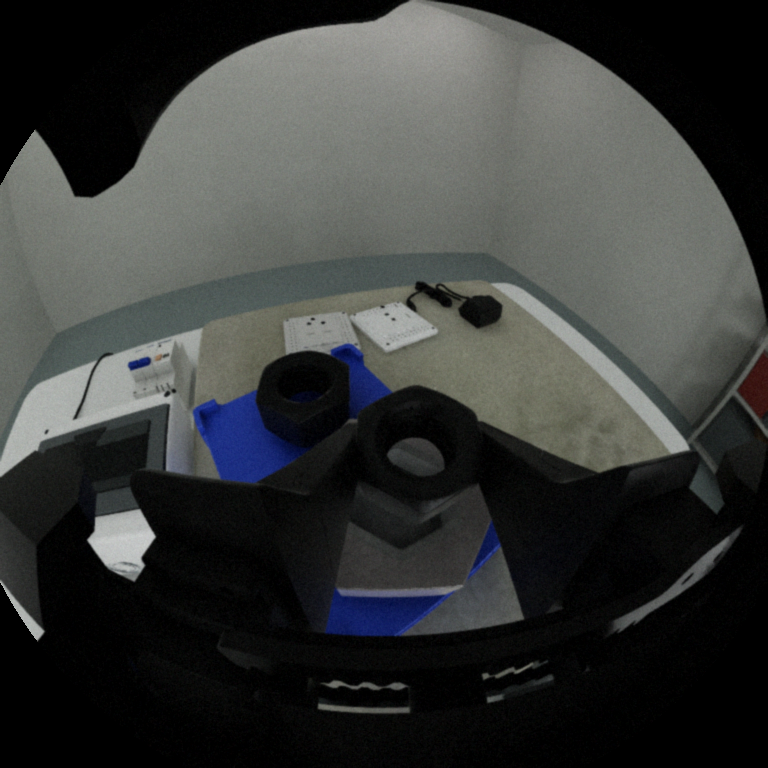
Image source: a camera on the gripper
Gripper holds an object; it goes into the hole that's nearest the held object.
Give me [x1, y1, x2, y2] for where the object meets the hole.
[300, 380, 530, 610]
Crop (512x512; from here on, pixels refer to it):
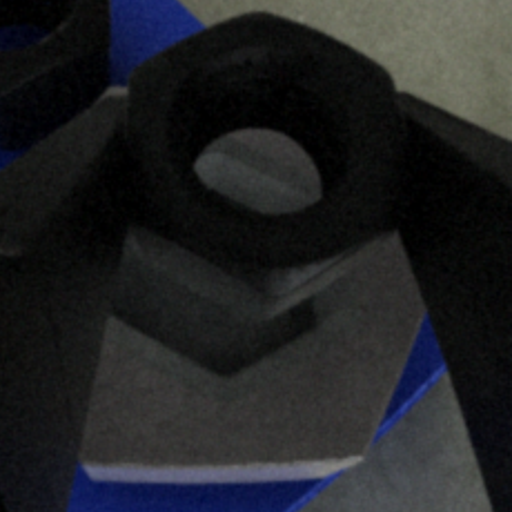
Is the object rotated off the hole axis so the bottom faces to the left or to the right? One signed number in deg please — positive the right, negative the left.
+1
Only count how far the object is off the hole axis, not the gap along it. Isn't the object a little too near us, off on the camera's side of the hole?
No
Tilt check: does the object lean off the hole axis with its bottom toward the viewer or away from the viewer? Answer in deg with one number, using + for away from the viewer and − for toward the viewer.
+11
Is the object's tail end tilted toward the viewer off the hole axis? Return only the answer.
yes
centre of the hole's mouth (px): [220, 255]
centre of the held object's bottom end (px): [253, 195]
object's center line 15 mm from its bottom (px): [261, 164]
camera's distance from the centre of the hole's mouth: 13.5 cm
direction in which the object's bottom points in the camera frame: [0.00, 0.58, 0.81]
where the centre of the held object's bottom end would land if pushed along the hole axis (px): [238, 240]
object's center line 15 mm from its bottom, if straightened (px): [267, 149]
